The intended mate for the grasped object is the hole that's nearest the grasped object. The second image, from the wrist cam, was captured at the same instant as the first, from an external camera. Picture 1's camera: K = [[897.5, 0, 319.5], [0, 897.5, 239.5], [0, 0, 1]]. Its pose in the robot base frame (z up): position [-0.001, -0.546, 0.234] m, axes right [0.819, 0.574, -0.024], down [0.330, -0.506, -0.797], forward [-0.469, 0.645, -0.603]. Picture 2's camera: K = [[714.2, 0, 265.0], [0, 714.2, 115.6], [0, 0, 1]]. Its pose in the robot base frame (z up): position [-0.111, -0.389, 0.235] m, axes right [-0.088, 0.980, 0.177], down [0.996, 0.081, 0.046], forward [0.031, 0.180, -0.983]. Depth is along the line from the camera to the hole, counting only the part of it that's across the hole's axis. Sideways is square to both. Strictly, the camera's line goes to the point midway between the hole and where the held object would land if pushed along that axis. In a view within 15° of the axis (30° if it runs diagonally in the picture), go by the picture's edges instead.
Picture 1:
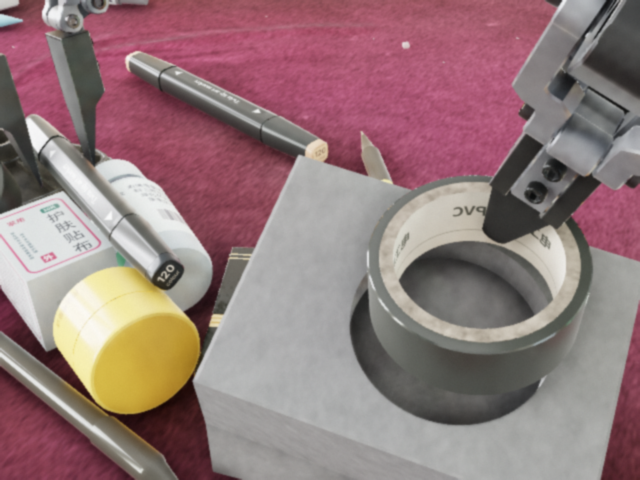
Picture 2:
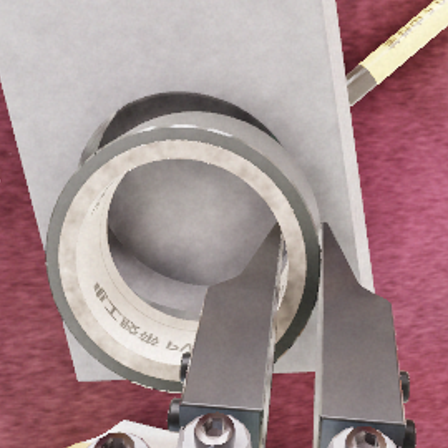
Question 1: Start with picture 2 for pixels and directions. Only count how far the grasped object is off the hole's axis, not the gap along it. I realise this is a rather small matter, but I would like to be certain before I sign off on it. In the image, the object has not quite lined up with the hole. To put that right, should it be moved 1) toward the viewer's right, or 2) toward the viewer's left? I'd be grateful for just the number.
2
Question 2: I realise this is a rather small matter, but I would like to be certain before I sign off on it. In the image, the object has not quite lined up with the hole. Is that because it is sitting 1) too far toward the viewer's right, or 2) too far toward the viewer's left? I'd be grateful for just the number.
1
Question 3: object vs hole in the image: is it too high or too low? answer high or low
low
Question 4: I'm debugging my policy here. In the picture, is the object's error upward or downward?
Downward
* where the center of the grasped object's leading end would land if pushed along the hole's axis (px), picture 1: (468, 316)
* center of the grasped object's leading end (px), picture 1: (473, 303)
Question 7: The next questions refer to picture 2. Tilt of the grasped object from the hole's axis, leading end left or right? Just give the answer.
left
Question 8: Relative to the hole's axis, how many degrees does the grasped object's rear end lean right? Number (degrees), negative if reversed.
4.9
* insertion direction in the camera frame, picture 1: [-0.01, 0.49, 0.87]
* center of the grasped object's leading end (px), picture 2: (198, 232)
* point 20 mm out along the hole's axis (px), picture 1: (462, 294)
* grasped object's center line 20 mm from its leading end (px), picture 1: (478, 260)
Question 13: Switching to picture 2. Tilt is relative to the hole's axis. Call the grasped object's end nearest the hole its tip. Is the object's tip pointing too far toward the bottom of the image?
Yes
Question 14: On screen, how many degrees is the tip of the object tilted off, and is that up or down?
8.1°, down
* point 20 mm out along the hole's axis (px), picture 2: (162, 242)
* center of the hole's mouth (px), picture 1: (452, 325)
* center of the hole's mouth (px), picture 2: (186, 206)
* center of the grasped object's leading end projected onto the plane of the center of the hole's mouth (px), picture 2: (206, 218)
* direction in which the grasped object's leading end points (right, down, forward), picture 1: [0.07, 0.61, 0.79]
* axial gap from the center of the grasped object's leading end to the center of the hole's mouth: 8.3 mm
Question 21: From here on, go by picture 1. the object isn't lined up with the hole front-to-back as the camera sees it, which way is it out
back, away from the camera
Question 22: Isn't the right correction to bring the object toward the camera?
Yes
